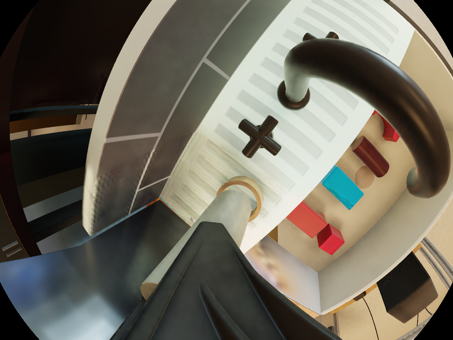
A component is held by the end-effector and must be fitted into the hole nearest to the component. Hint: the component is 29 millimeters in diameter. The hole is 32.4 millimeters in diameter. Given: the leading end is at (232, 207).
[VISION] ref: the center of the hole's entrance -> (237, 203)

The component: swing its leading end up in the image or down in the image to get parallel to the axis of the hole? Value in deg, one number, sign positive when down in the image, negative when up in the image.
1

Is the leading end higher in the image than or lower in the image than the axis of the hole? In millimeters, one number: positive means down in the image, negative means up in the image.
-4

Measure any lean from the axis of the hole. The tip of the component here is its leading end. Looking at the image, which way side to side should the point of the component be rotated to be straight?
Right

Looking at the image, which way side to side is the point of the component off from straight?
Left

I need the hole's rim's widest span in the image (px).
38 px

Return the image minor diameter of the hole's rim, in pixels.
33 px

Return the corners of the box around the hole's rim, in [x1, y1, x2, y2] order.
[220, 184, 256, 219]

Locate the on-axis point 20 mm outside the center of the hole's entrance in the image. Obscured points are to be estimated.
(230, 213)

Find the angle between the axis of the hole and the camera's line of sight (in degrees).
28°

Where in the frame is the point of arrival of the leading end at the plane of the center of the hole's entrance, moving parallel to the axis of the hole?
(238, 199)

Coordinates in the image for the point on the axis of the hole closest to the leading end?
(231, 211)

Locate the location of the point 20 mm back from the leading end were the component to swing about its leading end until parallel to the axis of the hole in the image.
(223, 220)
